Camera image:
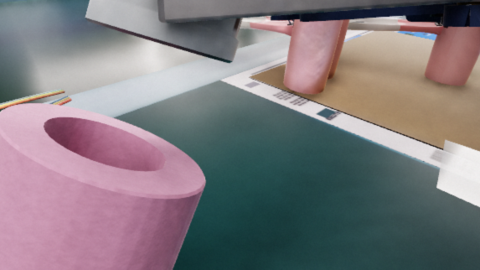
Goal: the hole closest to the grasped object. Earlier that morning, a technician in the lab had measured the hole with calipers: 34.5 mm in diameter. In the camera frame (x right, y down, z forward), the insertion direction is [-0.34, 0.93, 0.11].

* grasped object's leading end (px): [159, 42]
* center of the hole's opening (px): [107, 141]
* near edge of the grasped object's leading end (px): [161, 43]
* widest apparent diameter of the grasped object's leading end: 153 px
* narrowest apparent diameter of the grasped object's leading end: 2 px
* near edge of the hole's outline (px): [98, 162]
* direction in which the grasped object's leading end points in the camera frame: [-0.28, 0.95, 0.13]
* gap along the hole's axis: 30 mm
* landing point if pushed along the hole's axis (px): [115, 164]
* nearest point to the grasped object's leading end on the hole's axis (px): [144, 36]

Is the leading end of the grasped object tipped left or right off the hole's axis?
right

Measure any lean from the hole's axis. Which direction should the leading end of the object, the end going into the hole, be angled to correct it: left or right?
left

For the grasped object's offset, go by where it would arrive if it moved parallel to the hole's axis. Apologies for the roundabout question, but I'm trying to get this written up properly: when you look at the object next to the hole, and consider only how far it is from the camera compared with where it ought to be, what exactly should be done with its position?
Move it farther from the camera

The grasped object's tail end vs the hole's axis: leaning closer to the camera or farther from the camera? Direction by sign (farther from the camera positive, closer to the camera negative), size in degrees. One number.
-1

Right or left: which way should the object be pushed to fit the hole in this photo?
It should be pushed to the left.

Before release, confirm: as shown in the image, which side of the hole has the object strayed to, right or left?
Right
